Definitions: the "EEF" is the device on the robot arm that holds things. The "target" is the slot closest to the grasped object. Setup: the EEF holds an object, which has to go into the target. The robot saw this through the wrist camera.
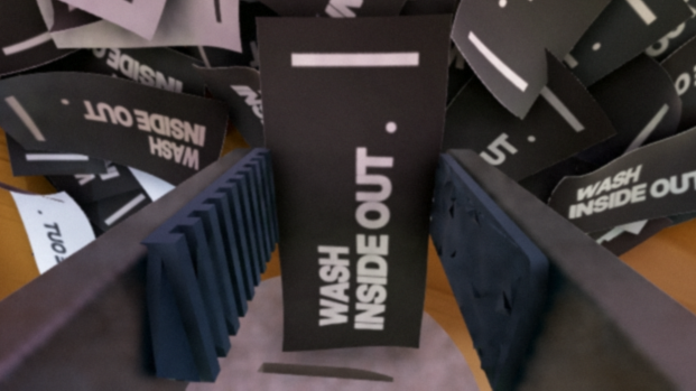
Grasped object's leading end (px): [351, 349]
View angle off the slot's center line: 36°
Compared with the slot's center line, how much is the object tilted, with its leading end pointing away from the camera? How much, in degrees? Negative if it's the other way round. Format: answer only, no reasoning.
-4
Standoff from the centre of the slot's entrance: 10 mm
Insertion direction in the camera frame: [-0.14, 0.92, 0.38]
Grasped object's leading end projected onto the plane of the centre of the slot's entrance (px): [346, 372]
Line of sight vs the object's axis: 44°
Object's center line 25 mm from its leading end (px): [351, 276]
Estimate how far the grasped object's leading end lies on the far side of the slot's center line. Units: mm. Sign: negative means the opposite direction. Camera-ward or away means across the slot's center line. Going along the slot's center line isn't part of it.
1
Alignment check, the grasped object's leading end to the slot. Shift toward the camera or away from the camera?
Toward
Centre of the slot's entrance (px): [326, 371]
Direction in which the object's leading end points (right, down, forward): [0.00, 0.95, 0.31]
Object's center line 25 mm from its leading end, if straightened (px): [363, 281]
